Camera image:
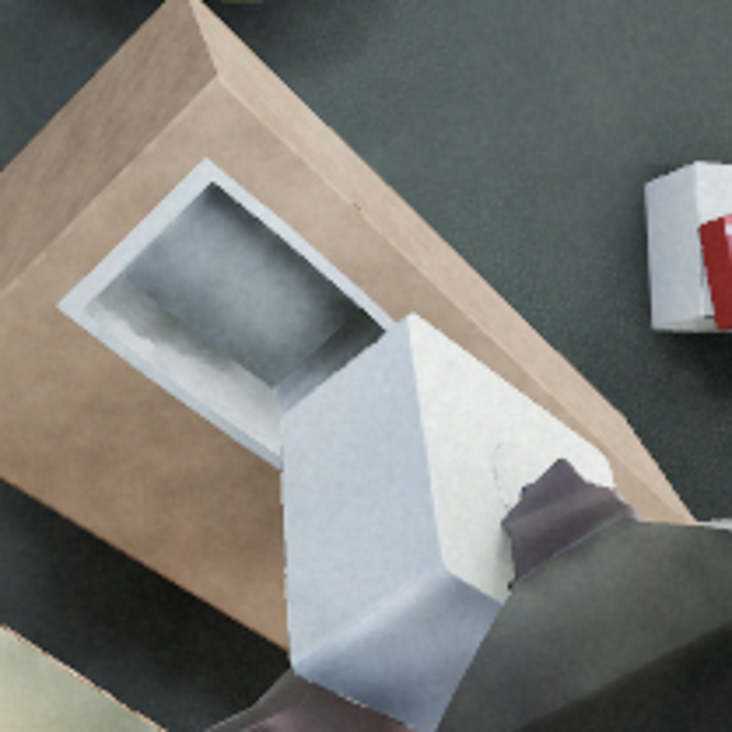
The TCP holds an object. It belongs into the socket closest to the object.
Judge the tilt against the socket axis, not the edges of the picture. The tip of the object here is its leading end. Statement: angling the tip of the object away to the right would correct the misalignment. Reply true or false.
false
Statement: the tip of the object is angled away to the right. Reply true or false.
true
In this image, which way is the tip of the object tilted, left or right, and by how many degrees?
Right, 11.4 degrees
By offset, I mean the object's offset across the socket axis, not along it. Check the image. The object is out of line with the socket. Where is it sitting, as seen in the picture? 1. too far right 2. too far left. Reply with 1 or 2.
1
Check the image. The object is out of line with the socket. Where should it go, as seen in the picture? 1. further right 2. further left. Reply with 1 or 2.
2
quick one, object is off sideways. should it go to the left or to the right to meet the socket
to the left
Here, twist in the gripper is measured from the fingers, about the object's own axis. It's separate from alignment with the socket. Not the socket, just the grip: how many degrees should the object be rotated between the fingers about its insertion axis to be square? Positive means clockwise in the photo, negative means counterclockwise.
9.1°
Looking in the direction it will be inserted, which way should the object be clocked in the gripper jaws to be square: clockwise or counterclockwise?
Clockwise
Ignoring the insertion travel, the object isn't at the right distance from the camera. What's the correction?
Bring it closer to the camera.
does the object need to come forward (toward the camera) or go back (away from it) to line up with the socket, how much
forward, 6.0 mm
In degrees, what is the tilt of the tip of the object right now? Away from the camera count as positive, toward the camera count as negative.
-7.9°
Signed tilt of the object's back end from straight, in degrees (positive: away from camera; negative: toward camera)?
+7.9°
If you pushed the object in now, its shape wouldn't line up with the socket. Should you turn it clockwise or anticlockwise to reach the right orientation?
Turn it clockwise.
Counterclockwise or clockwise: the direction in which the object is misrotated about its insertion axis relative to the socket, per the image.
counterclockwise
